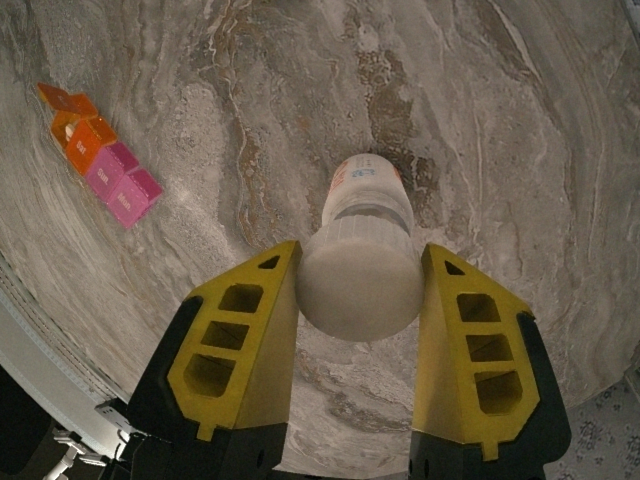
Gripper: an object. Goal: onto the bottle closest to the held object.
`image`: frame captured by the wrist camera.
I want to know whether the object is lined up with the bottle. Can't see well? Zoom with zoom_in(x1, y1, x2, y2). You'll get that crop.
zoom_in(270, 140, 490, 360)
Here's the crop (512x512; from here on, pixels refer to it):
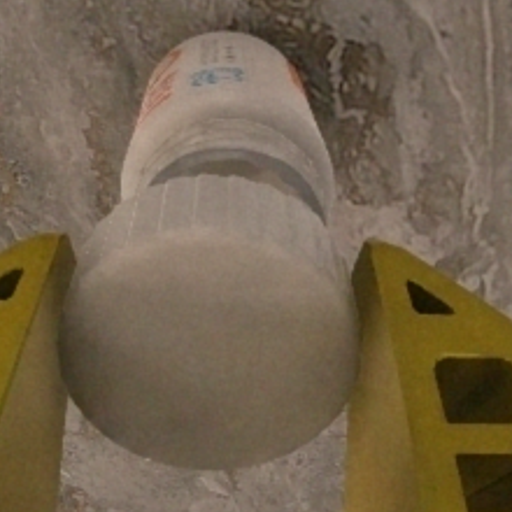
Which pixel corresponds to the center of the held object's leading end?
(211, 303)
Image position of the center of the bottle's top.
(228, 241)
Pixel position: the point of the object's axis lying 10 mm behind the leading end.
(209, 343)
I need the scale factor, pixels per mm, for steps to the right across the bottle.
5.6
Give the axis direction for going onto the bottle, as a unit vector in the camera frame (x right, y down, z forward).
[0.12, -0.46, 0.88]
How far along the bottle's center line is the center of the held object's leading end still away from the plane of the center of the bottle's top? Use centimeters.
2.33 cm
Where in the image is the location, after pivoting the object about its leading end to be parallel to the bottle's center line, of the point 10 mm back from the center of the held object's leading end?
(210, 342)
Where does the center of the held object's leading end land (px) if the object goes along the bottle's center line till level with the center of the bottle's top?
(213, 230)
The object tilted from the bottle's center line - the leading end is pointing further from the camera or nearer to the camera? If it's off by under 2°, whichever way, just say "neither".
neither
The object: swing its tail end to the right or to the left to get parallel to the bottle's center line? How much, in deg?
1° right
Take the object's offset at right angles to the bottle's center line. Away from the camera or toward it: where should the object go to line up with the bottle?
Away from it
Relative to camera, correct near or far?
Far
